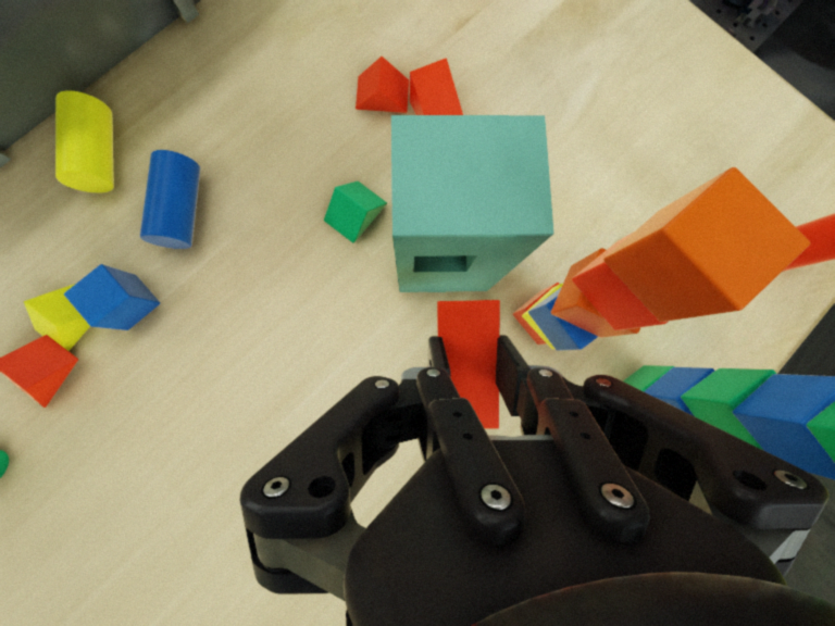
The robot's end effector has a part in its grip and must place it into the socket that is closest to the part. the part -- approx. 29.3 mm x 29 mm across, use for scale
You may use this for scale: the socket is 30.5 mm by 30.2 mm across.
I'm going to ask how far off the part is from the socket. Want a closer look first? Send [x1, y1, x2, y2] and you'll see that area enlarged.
[360, 200, 590, 430]
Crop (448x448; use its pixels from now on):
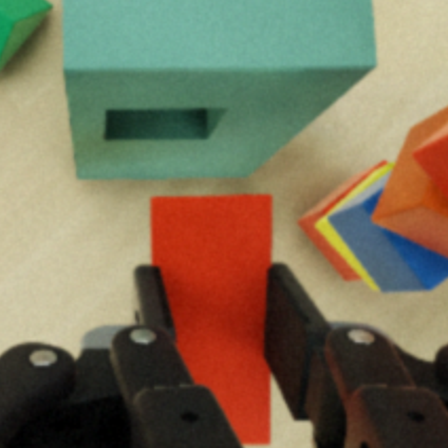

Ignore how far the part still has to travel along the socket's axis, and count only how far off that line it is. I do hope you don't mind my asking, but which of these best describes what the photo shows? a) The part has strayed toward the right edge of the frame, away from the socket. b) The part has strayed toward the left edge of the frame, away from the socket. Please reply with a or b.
a

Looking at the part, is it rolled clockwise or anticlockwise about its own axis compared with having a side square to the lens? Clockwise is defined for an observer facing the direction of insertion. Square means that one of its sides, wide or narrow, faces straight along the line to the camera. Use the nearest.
clockwise

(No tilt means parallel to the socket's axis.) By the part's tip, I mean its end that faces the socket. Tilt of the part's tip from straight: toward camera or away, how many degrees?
Away, 10.8°

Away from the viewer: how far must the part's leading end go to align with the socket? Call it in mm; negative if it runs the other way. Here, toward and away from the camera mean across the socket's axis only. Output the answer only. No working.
0.9

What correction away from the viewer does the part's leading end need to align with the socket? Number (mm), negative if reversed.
0.9

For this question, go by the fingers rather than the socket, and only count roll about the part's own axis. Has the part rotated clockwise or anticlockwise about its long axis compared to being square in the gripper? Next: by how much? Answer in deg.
anticlockwise, 5.5°

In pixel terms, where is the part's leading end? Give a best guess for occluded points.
(206, 214)

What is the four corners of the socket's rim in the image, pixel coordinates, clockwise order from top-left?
(106, 109), (228, 108), (207, 139), (104, 140)

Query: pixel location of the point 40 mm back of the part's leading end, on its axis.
(213, 370)

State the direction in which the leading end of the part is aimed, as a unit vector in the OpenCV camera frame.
[0.00, -0.95, 0.32]

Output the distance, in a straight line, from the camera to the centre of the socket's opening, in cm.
18.1 cm

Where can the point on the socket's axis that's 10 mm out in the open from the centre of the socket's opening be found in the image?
(162, 161)

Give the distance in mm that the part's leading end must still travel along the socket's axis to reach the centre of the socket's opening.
24.8 mm

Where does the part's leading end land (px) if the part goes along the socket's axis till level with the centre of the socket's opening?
(202, 122)

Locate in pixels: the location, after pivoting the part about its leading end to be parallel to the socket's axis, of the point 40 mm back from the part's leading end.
(212, 370)
